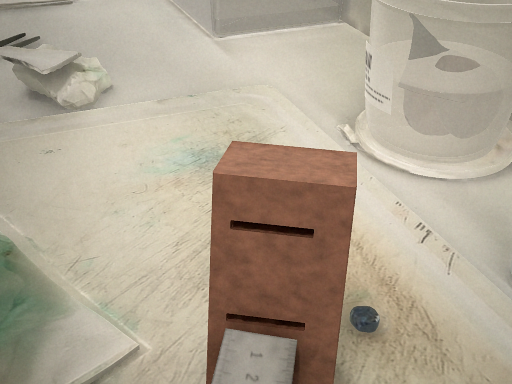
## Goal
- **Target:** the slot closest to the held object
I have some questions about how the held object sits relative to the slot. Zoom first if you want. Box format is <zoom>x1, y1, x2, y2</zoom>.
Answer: <zoom>180, 234, 330, 384</zoom>
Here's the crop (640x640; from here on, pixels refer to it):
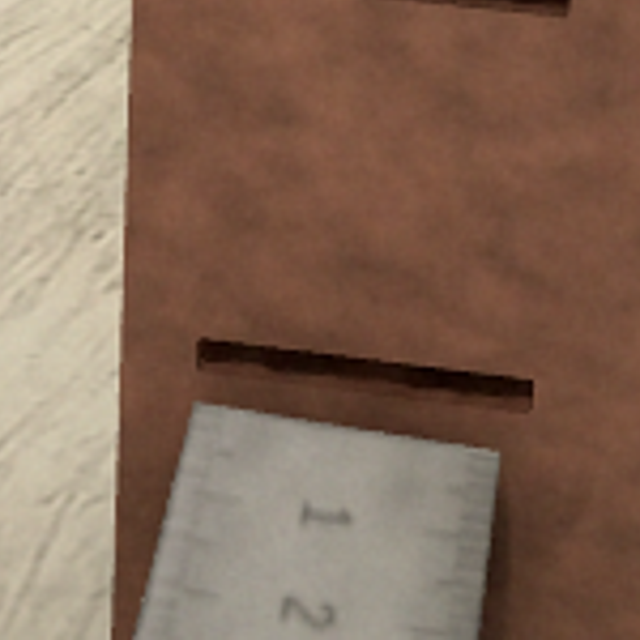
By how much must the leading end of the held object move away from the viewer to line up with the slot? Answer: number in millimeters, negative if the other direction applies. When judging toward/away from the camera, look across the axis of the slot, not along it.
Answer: -4
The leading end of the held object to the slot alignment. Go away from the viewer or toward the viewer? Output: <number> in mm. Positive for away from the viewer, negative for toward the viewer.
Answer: -4
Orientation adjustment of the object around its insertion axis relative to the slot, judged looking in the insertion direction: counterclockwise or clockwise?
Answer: counterclockwise
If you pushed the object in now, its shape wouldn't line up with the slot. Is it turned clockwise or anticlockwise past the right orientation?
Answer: It's turned clockwise past it.
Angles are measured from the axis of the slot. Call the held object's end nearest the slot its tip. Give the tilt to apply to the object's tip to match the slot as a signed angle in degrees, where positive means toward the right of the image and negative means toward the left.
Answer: +2.1°
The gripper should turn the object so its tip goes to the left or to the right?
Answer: So the tip goes to the right.
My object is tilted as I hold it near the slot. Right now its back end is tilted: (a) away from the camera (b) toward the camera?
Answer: a
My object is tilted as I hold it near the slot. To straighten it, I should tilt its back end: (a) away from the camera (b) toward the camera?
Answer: b
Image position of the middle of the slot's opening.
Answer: (363, 376)
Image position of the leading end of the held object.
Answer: (346, 430)
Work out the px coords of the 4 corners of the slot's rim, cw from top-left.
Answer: (198, 337), (534, 379), (531, 414), (196, 372)
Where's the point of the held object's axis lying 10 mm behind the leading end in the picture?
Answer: (329, 519)
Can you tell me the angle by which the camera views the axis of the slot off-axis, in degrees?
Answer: 32.9°
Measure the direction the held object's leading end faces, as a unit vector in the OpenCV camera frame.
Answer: [0.14, -0.51, 0.85]
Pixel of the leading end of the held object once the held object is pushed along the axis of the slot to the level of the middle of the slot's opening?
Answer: (349, 418)
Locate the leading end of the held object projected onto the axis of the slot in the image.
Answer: (361, 387)
